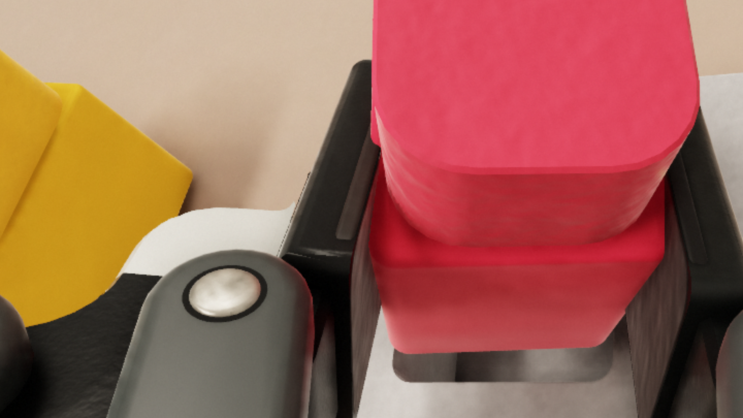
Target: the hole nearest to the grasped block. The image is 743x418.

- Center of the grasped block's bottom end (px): [496, 245]
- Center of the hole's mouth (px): [504, 273]
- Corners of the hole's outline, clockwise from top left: [414, 183], [612, 171], [612, 381], [389, 382]
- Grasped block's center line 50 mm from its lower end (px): [529, 60]
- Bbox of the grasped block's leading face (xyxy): [388, 149, 610, 355]
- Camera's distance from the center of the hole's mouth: 12.3 cm
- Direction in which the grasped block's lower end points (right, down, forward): [-0.09, 0.40, 0.91]
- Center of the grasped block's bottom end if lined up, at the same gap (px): [492, 255]
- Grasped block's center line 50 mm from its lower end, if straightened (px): [358, 36]
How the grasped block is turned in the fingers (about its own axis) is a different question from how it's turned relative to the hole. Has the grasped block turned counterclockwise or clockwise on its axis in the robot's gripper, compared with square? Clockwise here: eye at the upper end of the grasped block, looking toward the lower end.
Counterclockwise
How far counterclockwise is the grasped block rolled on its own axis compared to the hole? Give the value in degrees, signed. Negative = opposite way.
6
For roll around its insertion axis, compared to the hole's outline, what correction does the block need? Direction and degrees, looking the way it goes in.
Clockwise 6°
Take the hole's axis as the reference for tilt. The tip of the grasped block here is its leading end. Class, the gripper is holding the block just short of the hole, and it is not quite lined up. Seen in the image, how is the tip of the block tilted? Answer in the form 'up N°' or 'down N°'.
up 4°
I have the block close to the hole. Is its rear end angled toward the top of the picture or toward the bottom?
Bottom
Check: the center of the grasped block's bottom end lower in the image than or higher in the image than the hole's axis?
Higher
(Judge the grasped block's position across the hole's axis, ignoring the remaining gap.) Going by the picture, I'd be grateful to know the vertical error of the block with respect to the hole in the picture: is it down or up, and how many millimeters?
Up, 1 mm
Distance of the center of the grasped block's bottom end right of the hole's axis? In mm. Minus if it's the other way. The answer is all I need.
1
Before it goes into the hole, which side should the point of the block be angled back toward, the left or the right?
It should be angled back toward the right.
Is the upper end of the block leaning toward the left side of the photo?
No
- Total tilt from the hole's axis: 18°
